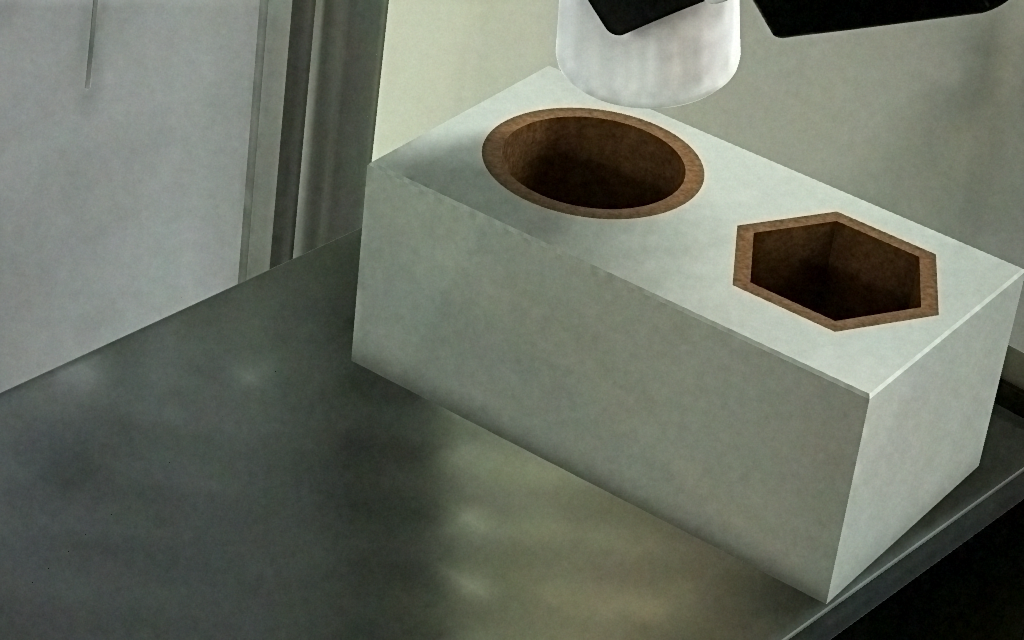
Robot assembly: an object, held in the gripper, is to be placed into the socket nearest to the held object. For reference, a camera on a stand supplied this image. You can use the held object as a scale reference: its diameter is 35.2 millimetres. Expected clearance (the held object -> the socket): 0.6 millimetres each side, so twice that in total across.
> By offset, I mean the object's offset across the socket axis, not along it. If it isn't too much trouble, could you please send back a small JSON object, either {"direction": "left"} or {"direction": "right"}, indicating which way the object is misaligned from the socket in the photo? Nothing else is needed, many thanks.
{"direction": "right"}

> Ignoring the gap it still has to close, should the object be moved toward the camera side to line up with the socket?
Yes

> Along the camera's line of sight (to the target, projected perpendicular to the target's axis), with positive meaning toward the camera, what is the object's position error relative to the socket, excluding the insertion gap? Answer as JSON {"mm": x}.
{"mm": -1.8}

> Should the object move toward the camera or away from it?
toward

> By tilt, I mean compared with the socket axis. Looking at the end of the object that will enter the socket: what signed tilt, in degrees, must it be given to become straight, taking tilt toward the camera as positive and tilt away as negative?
6°

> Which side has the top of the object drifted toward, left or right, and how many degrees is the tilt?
Left, 6°
